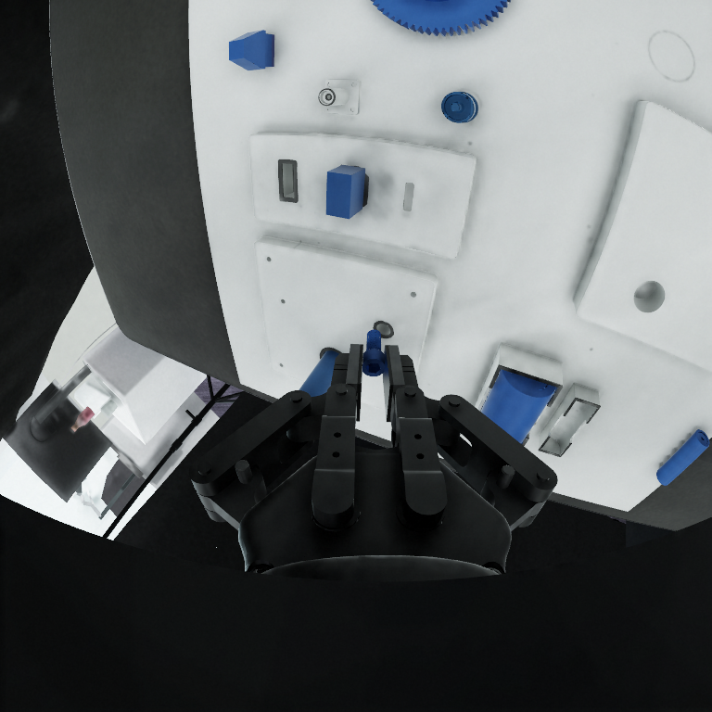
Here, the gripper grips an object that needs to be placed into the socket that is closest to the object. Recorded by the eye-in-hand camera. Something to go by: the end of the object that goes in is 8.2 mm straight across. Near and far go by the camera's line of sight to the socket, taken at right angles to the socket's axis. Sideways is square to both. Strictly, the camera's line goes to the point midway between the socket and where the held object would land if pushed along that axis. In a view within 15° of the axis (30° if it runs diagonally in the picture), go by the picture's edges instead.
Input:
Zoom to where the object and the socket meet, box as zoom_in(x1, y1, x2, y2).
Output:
zoom_in(320, 270, 420, 370)
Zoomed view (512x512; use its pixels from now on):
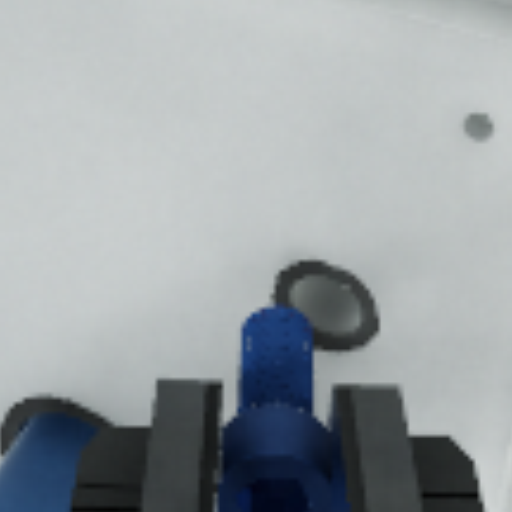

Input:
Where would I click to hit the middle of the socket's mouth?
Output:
(325, 307)

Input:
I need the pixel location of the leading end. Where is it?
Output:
(276, 331)

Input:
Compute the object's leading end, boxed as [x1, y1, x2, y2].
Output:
[240, 302, 312, 359]

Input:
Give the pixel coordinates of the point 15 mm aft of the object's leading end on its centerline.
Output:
(274, 416)

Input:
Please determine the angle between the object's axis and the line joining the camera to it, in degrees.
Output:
37°

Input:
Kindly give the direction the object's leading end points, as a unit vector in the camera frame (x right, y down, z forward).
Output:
[0.05, -0.65, 0.76]

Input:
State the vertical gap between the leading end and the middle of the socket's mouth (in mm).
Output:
6 mm

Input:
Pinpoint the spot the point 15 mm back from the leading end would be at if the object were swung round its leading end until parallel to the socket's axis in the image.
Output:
(227, 411)

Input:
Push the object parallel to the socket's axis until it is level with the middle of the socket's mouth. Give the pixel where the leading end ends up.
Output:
(293, 303)

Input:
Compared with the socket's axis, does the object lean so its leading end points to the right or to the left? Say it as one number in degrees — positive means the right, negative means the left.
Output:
-18

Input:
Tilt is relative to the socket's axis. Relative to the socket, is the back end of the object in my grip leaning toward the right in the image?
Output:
Yes

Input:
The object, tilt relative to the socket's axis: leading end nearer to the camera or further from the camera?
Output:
Further

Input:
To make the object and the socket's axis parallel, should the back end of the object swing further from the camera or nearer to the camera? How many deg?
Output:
Further, 9°

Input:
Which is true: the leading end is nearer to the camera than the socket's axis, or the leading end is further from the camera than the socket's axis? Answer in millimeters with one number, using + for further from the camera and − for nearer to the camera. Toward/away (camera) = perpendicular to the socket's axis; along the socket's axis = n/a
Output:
2

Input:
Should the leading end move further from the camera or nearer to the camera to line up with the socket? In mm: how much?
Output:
Nearer, 2 mm

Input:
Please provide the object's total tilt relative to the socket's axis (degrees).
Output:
20°
